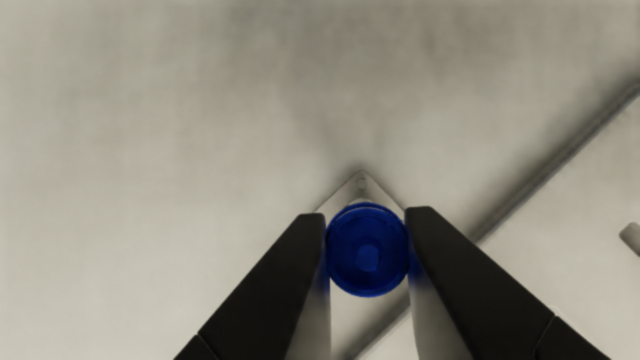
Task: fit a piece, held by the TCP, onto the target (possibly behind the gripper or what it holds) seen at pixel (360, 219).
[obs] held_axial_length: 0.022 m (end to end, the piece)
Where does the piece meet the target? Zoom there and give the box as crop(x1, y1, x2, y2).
crop(300, 140, 480, 320)
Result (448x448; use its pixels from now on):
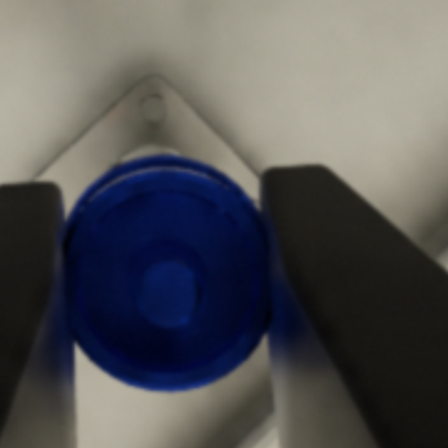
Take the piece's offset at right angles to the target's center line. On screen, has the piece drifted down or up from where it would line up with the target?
Down
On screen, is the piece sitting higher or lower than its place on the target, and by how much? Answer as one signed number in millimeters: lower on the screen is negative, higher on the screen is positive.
-5 mm
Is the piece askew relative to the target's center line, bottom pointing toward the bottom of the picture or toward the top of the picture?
up
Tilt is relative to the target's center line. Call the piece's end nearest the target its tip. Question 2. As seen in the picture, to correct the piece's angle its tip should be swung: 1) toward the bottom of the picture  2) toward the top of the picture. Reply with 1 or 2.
1
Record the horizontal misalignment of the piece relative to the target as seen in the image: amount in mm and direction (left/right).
1 mm right
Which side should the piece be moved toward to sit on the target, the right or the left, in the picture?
left
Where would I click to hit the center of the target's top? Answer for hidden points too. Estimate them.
(150, 197)
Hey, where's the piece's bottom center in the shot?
(164, 259)
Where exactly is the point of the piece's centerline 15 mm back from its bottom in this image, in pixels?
(167, 281)
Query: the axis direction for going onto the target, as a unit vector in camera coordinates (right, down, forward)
[0.06, 0.12, 0.99]
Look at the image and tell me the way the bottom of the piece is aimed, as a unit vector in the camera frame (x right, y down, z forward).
[0.06, 0.01, 1.00]
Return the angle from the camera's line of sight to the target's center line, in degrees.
3
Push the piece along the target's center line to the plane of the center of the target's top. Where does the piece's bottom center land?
(161, 262)
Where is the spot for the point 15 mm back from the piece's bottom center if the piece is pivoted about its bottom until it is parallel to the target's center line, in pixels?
(167, 254)
